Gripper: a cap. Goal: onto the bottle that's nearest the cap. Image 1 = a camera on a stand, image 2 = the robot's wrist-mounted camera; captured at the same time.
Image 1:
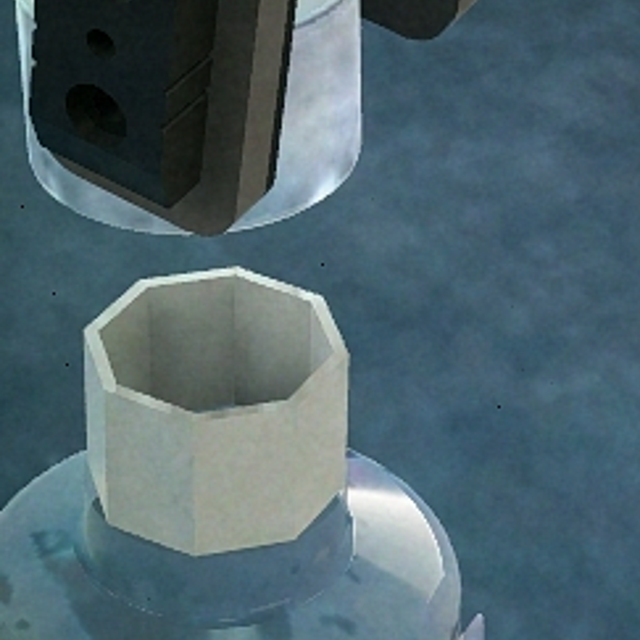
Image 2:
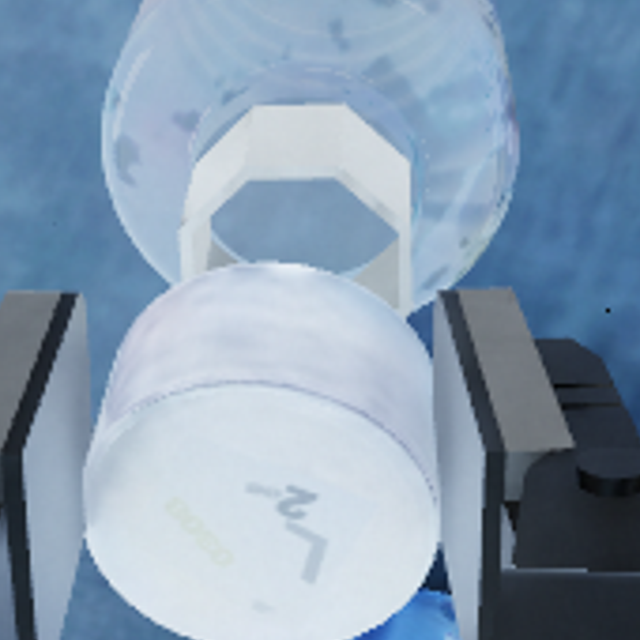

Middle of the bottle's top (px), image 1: [217, 339]
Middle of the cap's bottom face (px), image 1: [197, 156]
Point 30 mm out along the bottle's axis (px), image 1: [218, 96]
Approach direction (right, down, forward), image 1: [-0.09, 0.82, 0.57]
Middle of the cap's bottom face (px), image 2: [276, 395]
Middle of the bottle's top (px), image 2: [294, 272]
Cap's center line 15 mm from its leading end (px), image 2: [263, 487]
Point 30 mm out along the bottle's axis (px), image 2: [280, 415]
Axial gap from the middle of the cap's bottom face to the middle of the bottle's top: 21 mm
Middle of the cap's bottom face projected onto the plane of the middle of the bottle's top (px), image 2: [286, 297]
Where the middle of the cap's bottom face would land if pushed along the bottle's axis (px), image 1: [196, 325]
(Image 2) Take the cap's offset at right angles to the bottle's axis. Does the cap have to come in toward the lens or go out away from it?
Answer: in
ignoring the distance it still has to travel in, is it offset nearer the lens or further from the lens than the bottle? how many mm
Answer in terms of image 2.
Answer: further from the lens, 3 mm
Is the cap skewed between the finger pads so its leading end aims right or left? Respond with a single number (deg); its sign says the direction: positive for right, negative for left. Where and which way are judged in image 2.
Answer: 4.5
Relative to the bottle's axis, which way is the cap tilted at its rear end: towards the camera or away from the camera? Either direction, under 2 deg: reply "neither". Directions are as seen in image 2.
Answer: Away
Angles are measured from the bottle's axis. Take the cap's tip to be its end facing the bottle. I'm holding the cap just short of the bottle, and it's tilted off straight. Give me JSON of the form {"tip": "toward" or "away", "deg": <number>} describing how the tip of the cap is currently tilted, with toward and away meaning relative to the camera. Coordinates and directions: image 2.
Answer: {"tip": "toward", "deg": 4.3}
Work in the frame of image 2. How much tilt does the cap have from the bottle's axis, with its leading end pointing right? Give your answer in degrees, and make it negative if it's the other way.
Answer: 1.2
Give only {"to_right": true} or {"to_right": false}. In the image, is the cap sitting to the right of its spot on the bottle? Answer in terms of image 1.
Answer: {"to_right": false}
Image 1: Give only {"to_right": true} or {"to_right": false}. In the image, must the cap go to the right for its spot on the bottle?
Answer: {"to_right": true}
